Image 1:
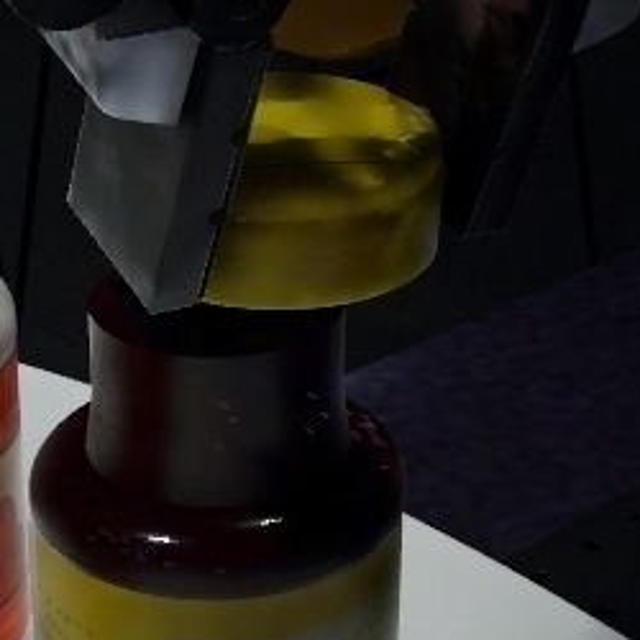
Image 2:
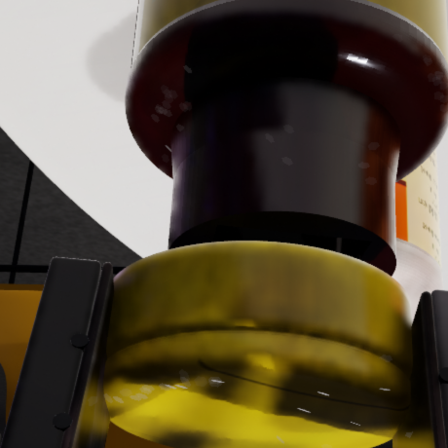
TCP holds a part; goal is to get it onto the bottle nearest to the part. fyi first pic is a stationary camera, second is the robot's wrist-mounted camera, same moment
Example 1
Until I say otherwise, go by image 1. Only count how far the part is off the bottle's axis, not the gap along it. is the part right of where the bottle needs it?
yes
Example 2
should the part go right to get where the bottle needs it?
no
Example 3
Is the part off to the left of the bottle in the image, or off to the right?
It's off to the right.
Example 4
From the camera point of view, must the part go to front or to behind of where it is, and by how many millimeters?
To behind, 5 mm
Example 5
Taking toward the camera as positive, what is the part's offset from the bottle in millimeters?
5 mm
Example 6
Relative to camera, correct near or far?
Far
